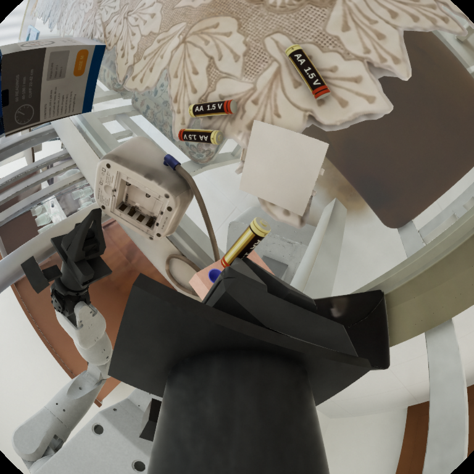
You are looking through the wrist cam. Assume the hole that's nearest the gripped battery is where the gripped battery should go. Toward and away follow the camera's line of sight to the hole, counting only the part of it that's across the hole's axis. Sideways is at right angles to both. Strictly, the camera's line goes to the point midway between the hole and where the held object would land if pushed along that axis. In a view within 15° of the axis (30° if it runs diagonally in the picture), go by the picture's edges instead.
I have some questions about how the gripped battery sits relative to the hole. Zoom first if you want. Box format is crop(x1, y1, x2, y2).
crop(190, 210, 290, 310)
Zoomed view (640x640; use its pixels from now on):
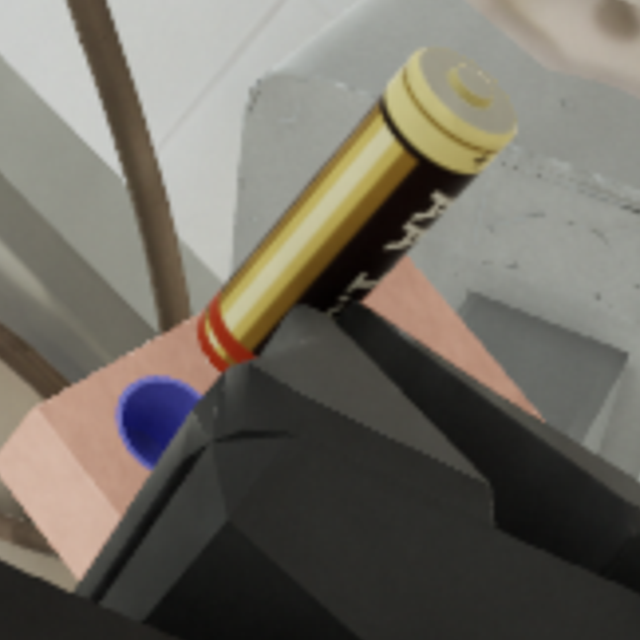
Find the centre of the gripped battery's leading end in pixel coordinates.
[241, 349]
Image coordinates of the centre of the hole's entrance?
[170, 427]
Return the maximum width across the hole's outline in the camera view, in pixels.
104 px
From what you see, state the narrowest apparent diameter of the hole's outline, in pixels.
81 px
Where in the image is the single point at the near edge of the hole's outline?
[141, 457]
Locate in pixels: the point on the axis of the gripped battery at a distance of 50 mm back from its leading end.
[475, 82]
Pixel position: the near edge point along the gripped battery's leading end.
[216, 376]
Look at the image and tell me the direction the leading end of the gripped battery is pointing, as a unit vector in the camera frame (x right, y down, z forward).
[-0.53, 0.65, 0.55]
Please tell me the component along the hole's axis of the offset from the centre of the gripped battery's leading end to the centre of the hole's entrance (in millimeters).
29.9 mm
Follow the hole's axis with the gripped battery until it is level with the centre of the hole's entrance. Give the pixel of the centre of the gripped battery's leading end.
[145, 451]
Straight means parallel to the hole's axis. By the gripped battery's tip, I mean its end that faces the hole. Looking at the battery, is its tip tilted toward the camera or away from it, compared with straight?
toward
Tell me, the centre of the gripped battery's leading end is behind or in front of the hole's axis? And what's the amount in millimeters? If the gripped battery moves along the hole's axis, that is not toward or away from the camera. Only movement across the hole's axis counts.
In front, 6.3 mm
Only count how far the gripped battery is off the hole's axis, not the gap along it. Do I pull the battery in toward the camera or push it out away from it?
Push it out away from the camera, 6.3 mm.
